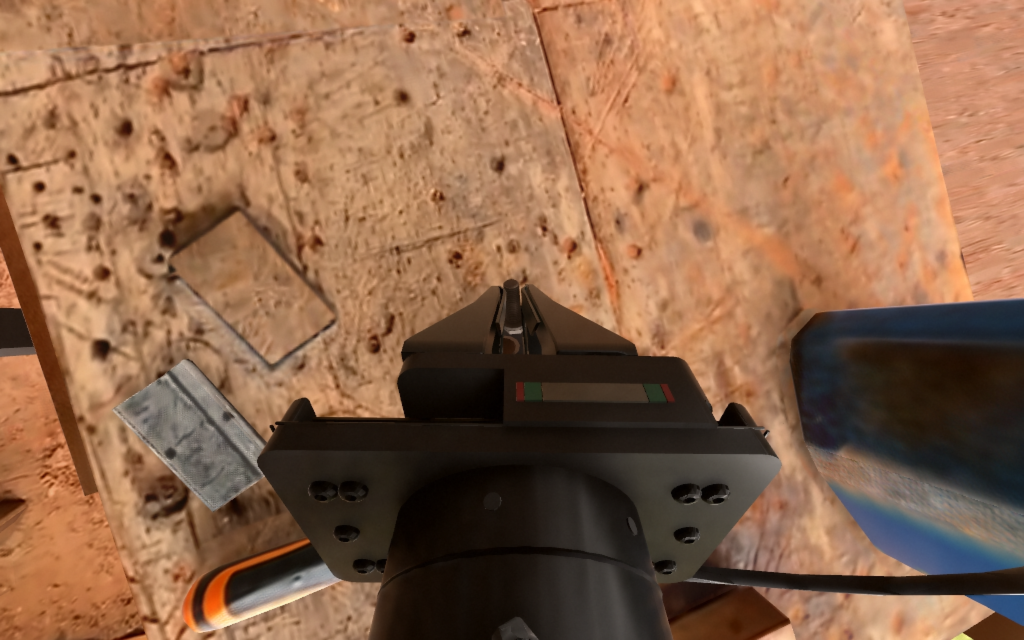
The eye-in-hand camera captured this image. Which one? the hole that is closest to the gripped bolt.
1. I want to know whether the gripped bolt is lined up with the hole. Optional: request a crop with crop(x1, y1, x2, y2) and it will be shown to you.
crop(470, 260, 590, 380)
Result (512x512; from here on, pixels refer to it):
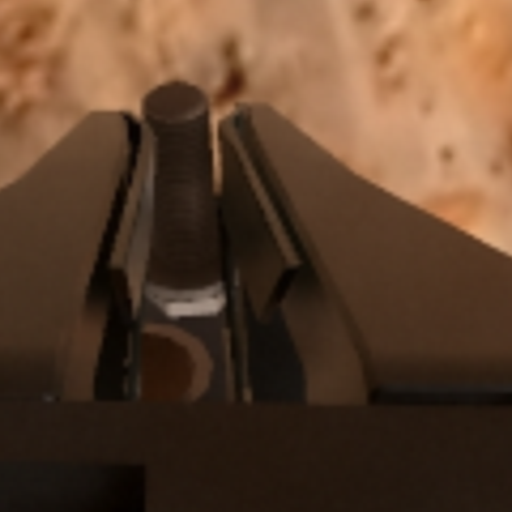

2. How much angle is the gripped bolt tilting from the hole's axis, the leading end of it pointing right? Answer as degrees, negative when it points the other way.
-3

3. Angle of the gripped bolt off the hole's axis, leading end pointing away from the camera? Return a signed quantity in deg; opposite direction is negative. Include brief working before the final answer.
If it were straight, the gripped bolt would be seen about 56° from end-on
It's seen about 48° from end-on
Its tail end leans 56 - 48 = 8° toward the camera, so its leading end points away from the camera
Answer: 8

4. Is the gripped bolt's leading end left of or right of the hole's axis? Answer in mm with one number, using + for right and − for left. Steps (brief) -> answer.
Leading end at (190, 291), hole at (123, 375)
Gap along the axis ≈ 8.0 mm
Pushed straight in, it lands at (199, 348)
Its miss has a component of 79.7 px right
Scale that way ≈ 8.81 px/mm
Offset = 79.7 / 8.81 = 9.0 mm
Answer: 9.0
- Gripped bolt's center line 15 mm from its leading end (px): (182, 186)
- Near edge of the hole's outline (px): (129, 421)
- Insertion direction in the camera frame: [0.13, 0.83, 0.54]
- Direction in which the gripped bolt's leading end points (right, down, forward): [0.06, 0.75, 0.66]
